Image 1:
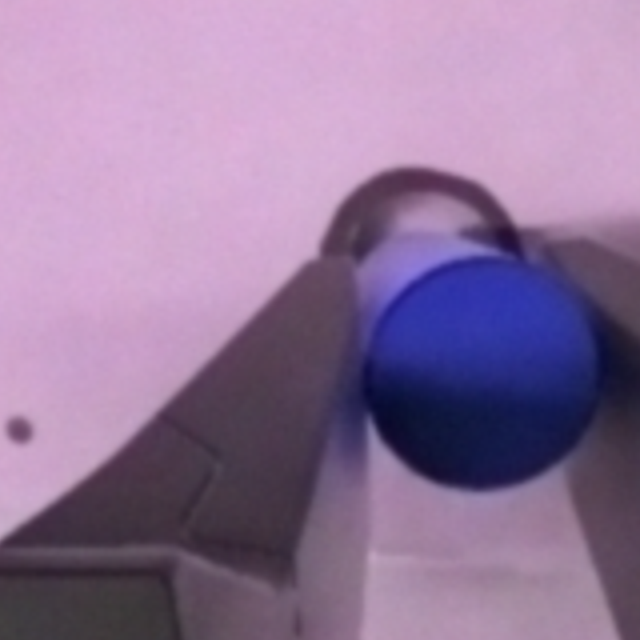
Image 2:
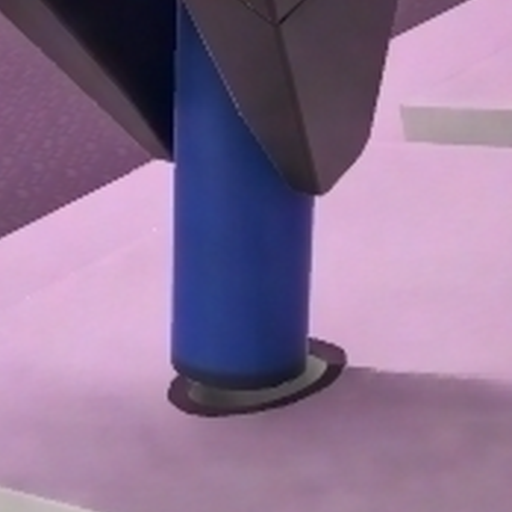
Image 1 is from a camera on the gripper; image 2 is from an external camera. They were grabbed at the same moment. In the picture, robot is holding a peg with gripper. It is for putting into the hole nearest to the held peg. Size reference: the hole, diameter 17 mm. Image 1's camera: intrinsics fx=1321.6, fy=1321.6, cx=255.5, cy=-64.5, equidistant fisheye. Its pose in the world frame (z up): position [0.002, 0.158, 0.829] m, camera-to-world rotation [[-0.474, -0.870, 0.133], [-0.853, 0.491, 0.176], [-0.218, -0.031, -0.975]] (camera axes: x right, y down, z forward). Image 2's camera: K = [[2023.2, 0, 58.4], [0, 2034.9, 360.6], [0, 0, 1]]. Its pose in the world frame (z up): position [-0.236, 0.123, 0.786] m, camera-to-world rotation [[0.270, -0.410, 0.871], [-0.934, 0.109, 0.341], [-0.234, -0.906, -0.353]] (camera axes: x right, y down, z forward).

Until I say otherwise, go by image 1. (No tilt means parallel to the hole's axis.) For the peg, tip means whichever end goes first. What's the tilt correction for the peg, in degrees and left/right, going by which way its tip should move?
10° right
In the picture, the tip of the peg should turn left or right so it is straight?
right
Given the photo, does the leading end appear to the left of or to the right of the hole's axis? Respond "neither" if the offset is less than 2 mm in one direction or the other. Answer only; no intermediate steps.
neither
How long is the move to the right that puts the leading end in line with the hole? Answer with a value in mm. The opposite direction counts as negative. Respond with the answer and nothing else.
-0.6
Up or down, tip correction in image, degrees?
Up 9°
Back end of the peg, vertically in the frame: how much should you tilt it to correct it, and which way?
9°, down
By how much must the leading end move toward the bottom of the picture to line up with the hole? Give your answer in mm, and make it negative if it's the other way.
-3.1
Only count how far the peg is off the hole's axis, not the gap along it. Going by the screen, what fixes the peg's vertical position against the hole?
Bring it higher
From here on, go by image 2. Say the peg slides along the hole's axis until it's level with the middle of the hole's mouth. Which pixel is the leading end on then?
[243, 387]
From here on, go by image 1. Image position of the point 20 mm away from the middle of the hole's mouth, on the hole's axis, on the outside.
[400, 320]
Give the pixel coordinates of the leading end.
[424, 307]
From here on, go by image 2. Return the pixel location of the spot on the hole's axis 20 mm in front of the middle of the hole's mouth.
[221, 219]
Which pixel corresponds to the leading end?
[238, 366]
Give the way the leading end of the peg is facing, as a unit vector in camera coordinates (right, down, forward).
[0.01, 0.93, 0.37]
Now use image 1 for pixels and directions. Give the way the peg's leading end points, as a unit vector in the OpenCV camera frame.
[0.05, 0.18, 0.98]
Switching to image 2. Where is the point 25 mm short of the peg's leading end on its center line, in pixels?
[244, 161]
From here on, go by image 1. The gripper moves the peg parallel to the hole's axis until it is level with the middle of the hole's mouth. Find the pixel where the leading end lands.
[426, 300]
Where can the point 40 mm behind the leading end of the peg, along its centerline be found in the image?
[467, 357]
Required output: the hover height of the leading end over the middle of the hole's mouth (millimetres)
2.8 mm
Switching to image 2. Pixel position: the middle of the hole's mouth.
[256, 375]
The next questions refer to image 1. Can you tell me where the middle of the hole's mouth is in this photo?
[421, 271]
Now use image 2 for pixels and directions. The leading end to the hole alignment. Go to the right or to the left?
right
